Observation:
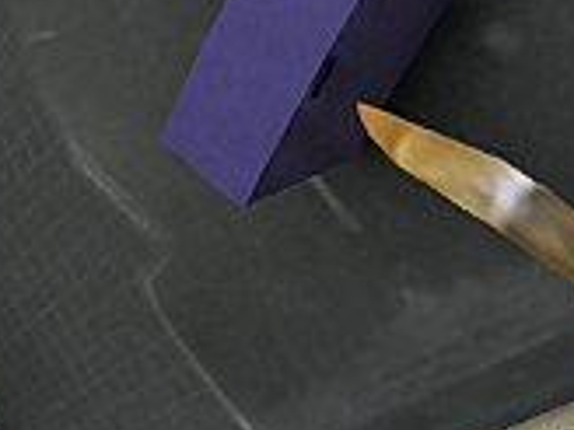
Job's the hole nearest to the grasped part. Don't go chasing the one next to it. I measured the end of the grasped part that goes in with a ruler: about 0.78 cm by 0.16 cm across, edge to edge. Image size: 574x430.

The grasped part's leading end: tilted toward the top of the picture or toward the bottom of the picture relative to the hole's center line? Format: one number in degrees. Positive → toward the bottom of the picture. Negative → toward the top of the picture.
0
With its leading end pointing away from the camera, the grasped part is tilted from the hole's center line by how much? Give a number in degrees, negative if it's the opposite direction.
-1
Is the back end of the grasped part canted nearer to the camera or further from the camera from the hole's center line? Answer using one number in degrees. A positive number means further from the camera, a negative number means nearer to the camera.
1
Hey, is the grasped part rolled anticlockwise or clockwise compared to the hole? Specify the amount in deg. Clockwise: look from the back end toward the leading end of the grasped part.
Hard to tell from this view: probably between 8° clockwise and 31° anticlockwise. A closer look or another angle would help.
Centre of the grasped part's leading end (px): (356, 105)
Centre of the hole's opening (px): (323, 78)
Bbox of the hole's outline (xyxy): [308, 55, 339, 100]
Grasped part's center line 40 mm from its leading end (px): (534, 234)
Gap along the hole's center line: 7.5 mm
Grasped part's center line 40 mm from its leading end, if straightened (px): (534, 235)
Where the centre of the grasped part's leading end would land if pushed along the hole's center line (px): (325, 81)
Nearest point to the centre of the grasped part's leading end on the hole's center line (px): (354, 102)
